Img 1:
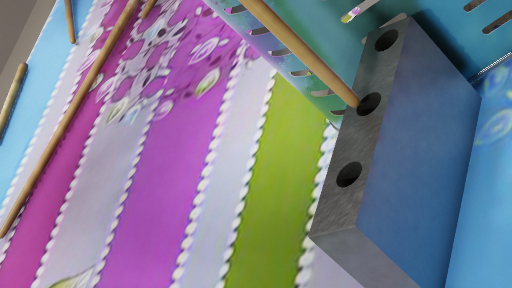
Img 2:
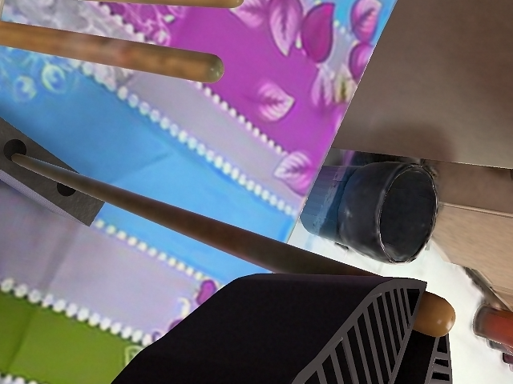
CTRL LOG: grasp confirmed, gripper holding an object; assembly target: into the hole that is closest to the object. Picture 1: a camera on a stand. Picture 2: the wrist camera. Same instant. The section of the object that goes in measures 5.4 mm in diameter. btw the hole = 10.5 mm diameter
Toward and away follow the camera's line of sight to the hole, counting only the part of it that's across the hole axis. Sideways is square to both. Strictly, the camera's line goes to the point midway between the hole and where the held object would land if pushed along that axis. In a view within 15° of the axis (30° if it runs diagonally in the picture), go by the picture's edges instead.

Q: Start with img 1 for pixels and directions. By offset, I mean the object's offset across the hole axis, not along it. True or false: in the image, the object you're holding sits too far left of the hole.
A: True

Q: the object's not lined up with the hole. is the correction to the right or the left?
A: to the right

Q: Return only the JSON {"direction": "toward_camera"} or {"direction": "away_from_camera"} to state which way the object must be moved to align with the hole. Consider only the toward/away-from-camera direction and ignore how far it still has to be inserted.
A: {"direction": "toward_camera"}

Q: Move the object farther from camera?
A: No

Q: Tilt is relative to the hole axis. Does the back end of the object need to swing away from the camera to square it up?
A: No

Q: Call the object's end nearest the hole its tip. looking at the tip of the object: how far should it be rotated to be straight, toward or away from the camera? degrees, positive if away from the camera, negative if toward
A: +3°

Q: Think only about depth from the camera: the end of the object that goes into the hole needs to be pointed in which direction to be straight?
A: Away from the camera
